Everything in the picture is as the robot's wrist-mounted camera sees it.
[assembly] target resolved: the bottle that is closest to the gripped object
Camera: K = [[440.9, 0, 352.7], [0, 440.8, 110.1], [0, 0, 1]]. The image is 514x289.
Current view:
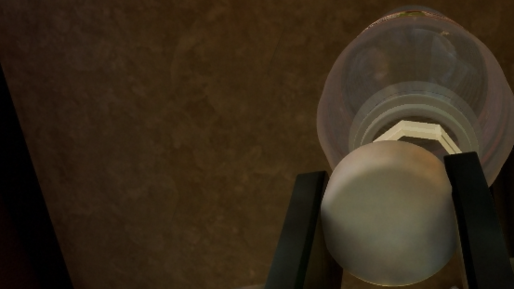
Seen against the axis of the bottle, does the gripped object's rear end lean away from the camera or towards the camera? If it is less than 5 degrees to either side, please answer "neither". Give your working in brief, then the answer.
Leading end at (391, 202)
10 mm back along its center line: (389, 225)
If it were straight, that would be at (388, 226)
The difference has a component of 1.3 px towards the camera
At about 4.65 px/mm, that's 1.3 / 4.65 = 0.3 mm
Its rear end leans asin(0.3 / 10) = 2° that way, so its leading end points away from the camera
Final answer: neither
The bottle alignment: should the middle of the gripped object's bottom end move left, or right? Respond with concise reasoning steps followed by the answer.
Leading end at (391, 202), bottle at (415, 176)
Gap along the axis ≈ 7.3 mm
Pushed straight on, it lands at (392, 187)
Its miss has a component of 22.3 px left
Scale that way ≈ 4.42 px/mm
Offset = 22.3 / 4.42 = 5.0 mm
Final answer: right
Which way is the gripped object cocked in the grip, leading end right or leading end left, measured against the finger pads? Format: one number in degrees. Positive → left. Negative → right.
+1
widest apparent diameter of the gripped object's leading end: 132 px
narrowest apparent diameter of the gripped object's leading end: 120 px
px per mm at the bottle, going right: 4.5
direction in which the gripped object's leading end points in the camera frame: [0.10, -0.24, 0.96]
